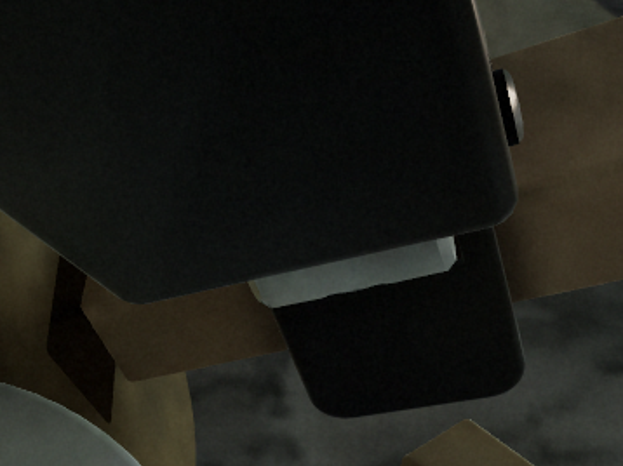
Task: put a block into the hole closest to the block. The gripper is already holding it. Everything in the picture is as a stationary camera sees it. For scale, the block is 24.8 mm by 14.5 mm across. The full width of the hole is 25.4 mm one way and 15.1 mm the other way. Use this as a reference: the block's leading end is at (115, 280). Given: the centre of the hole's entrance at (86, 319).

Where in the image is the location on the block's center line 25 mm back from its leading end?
(310, 228)

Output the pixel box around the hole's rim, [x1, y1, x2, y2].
[45, 220, 120, 426]

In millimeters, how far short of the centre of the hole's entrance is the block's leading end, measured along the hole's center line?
5.2 mm

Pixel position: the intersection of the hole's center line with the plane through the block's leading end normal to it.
(121, 305)

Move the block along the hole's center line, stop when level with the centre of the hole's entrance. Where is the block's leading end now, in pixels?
(81, 294)

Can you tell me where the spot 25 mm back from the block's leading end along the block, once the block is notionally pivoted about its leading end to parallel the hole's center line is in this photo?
(301, 203)

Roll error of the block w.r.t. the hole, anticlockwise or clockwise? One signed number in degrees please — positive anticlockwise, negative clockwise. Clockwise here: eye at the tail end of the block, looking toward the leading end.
-1

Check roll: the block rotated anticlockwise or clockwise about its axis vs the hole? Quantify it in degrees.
1 degree clockwise

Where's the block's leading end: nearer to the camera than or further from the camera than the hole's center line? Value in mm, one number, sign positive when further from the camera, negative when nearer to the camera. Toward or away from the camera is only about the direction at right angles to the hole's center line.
1.6

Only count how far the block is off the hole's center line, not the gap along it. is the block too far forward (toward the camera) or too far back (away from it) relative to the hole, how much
too far back, 1.6 mm

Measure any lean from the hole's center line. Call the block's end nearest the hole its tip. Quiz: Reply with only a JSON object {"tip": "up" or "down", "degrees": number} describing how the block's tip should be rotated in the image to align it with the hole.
{"tip": "down", "degrees": 7}

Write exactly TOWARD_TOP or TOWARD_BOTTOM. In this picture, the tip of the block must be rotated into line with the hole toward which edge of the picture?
TOWARD_BOTTOM

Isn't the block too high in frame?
Yes
